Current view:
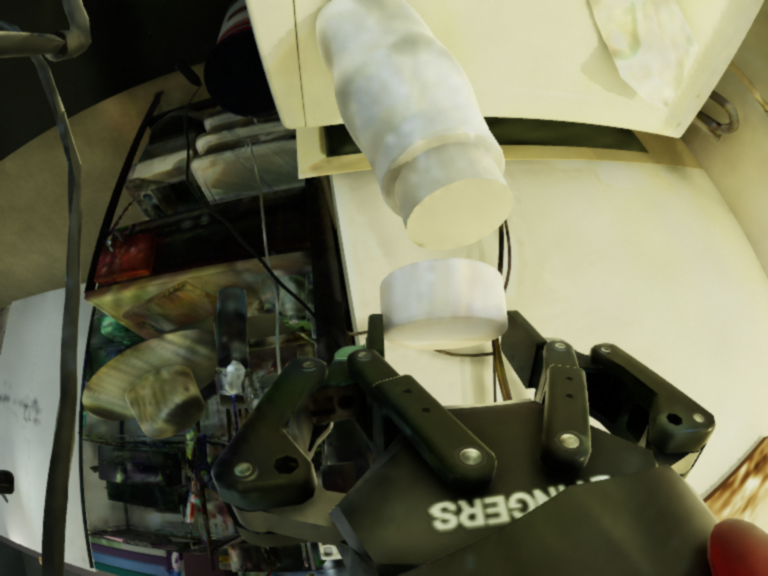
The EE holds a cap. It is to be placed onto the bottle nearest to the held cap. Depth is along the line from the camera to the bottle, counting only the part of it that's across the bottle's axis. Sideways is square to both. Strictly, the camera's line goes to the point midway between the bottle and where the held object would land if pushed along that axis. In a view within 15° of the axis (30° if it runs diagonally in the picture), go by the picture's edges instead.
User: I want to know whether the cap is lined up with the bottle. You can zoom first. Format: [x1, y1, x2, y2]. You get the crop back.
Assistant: [280, 110, 560, 390]
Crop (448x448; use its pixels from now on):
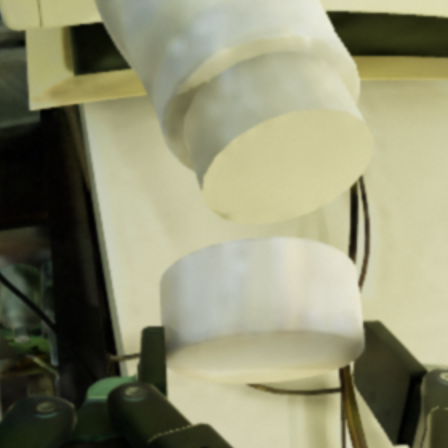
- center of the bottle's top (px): [291, 172]
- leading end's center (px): [258, 280]
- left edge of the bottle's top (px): [205, 204]
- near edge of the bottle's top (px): [275, 116]
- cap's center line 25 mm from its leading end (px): [263, 357]
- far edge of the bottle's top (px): [302, 215]
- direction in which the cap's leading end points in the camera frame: [-0.01, -0.92, 0.39]
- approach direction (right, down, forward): [-0.21, -0.87, 0.44]
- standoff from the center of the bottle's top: 22 mm
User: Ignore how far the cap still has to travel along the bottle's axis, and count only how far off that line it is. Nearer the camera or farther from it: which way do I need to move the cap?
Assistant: Nearer the camera.
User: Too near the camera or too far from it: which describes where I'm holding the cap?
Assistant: Too far from it.
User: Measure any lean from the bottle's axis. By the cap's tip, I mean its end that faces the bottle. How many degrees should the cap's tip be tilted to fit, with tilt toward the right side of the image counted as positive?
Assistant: -12°
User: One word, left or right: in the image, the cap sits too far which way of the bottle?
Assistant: left
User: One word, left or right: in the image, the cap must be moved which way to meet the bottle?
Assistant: right
